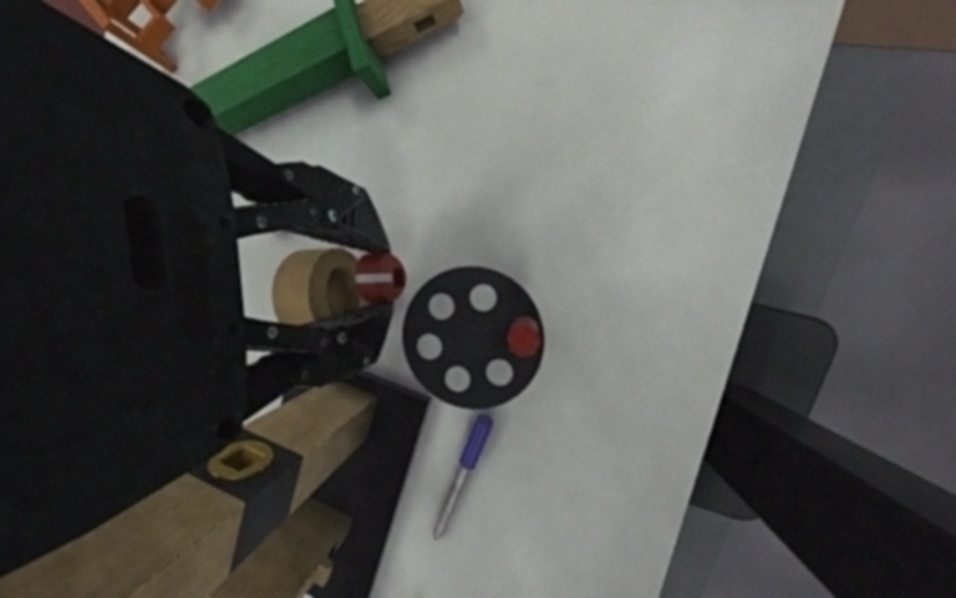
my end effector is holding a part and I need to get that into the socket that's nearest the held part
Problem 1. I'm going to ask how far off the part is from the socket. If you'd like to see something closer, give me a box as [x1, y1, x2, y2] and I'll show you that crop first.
[280, 210, 450, 380]
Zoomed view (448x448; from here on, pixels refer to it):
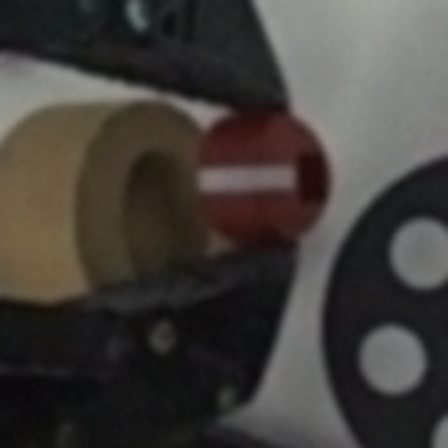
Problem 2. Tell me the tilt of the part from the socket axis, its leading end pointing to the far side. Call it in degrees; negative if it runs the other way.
8
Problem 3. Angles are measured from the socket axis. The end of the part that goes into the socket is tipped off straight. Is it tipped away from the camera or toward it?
away
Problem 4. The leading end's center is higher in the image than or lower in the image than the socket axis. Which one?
Higher
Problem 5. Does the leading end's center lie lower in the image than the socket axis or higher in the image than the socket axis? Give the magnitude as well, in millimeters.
Higher, 11 mm
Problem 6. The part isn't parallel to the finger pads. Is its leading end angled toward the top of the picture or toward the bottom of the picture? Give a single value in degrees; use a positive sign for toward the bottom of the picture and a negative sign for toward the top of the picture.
0
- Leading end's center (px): (237, 179)
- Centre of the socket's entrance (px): (168, 222)
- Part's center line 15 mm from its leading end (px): (287, 177)
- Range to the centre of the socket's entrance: 22.0 cm
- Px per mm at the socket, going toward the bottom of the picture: 3.8
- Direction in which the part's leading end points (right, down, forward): [-0.95, 0.01, 0.30]
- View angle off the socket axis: 55°
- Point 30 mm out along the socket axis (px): (273, 219)
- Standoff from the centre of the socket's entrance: 21 mm
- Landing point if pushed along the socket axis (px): (164, 182)
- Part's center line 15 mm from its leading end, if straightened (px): (291, 177)
